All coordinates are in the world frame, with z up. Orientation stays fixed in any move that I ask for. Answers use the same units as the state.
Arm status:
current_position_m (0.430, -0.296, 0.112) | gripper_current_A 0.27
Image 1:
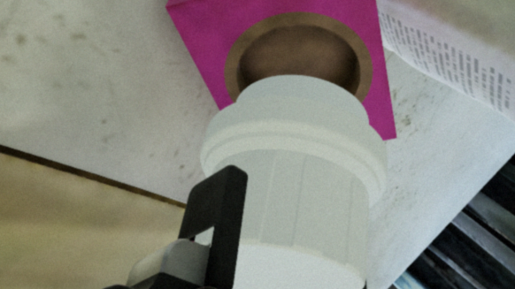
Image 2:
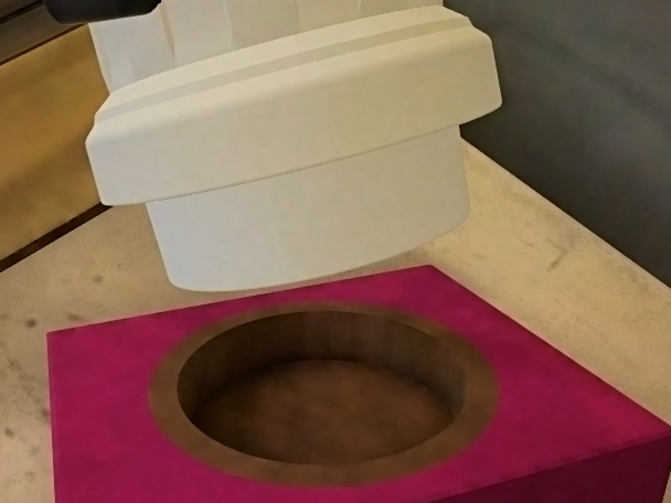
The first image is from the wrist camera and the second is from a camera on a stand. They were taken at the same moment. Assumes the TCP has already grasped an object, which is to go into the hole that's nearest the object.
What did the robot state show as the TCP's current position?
(0.430, -0.296, 0.112)
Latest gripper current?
0.27 A
